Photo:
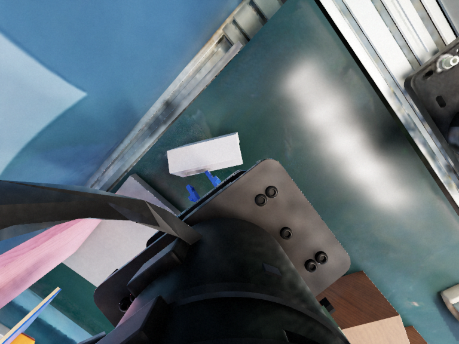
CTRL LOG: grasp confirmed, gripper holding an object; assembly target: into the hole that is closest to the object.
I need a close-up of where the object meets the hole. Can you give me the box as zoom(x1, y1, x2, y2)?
zoom(140, 140, 240, 240)
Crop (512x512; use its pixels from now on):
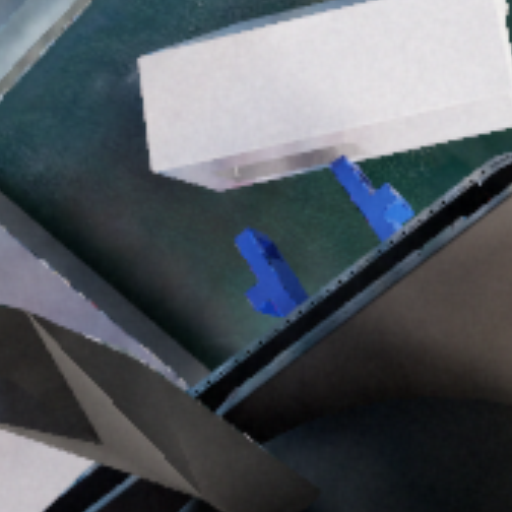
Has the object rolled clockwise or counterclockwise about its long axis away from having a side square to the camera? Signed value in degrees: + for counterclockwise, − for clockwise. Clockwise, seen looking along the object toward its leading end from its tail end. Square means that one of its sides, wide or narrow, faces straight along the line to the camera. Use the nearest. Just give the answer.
11.0
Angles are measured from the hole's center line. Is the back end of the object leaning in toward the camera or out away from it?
toward
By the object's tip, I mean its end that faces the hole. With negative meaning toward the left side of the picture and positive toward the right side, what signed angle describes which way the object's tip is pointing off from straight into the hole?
-22.5°
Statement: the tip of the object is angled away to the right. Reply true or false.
false
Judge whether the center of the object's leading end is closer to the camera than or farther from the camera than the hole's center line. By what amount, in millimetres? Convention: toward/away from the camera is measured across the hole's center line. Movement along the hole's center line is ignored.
Unclear from this view: somewhere between 8.0 mm closer and 5.0 mm farther. A closer look or another angle would help.
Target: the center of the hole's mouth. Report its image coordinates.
[291, 163]
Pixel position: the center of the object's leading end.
[296, 200]
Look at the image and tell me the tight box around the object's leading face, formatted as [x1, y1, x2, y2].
[231, 151, 358, 246]
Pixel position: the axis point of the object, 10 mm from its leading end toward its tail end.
[320, 234]
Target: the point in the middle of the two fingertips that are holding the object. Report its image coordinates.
[428, 392]
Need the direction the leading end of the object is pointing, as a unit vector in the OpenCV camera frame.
[-0.57, -0.74, 0.35]
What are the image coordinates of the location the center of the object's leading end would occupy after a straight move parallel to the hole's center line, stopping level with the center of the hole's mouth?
[291, 163]
